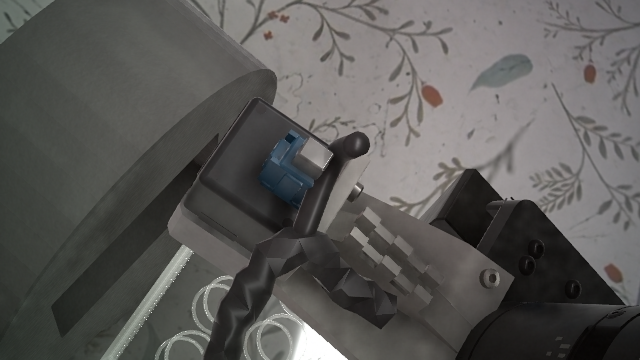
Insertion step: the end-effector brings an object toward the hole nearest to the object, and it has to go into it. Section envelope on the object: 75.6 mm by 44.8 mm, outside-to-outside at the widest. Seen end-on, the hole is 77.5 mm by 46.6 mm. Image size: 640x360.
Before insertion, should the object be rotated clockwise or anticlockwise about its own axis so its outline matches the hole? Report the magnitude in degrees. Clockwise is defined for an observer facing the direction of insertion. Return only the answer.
1° anticlockwise
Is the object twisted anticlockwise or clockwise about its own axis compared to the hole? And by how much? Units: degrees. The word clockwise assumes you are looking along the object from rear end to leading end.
1° clockwise
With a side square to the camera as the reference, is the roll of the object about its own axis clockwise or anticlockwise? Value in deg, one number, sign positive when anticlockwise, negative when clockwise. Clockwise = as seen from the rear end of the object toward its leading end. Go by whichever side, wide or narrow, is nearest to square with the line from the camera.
-12
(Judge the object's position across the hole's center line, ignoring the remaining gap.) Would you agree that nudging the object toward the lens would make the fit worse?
No
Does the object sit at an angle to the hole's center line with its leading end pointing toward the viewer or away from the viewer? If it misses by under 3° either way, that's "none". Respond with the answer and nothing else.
Toward
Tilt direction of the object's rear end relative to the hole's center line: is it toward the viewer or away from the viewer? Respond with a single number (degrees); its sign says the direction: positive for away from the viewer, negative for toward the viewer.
13
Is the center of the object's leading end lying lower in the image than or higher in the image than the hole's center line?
Lower
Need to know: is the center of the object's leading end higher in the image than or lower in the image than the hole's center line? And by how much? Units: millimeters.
3.0 mm lower
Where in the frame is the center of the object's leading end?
(163, 271)
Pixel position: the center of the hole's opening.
(138, 237)
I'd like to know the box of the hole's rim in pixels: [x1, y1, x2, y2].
[50, 131, 219, 339]
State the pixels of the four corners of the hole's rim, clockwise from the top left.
(219, 131), (214, 178), (61, 339), (50, 306)
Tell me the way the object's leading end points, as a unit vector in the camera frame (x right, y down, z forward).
[-0.80, -0.59, -0.10]
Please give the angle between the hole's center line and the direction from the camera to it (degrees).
78
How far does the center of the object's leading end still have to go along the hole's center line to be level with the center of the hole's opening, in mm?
11.5 mm
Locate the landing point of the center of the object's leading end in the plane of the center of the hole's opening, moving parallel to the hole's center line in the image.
(138, 249)
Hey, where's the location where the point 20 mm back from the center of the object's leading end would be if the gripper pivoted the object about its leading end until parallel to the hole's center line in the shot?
(208, 310)
